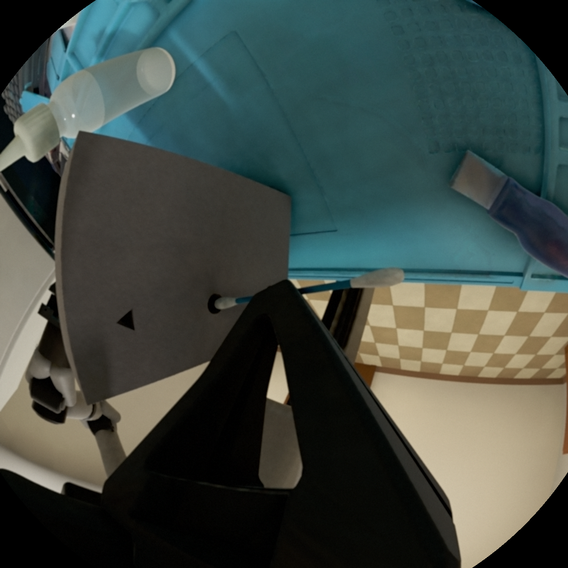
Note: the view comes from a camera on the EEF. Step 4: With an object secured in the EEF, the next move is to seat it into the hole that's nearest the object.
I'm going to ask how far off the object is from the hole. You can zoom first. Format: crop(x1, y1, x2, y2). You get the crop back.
crop(180, 240, 280, 340)
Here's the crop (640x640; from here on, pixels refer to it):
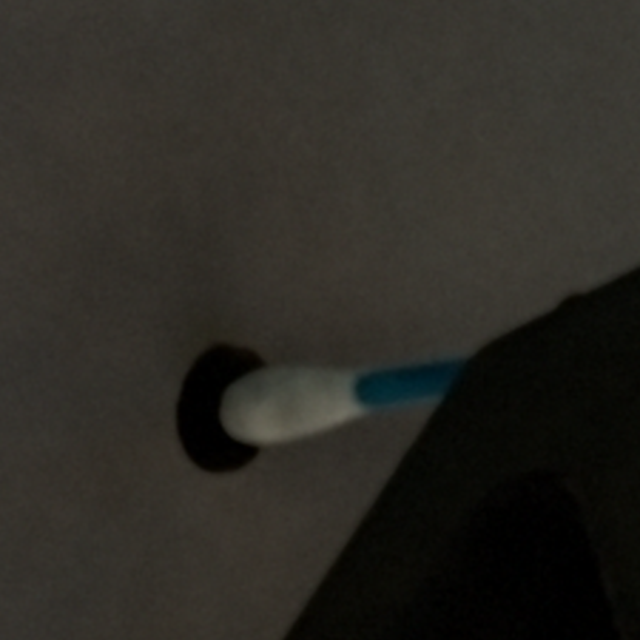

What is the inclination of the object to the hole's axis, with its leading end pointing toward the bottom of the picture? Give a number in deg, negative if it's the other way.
12

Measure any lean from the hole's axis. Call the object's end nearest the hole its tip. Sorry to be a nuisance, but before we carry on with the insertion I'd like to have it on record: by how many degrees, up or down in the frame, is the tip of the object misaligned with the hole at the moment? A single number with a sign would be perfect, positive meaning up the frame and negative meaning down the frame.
-12°

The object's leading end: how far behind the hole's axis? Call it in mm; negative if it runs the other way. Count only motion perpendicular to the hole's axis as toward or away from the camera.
0

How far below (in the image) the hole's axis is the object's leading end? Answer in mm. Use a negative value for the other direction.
0

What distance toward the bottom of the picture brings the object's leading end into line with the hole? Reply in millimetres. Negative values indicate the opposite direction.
0

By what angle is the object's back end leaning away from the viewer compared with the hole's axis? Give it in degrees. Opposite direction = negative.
-10

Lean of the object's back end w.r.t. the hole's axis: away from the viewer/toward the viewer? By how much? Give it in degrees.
10° toward
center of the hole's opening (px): (227,409)
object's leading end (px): (232,410)
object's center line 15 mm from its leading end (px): (372,390)
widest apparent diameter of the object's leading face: 59 px
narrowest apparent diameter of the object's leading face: 47 px
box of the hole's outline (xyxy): [176, 343, 275, 475]
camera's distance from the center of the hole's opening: 10.4 cm

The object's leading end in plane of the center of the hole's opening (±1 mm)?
yes
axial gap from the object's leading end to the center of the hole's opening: 0 mm
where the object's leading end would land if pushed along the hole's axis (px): (229,410)
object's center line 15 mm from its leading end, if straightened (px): (394,448)
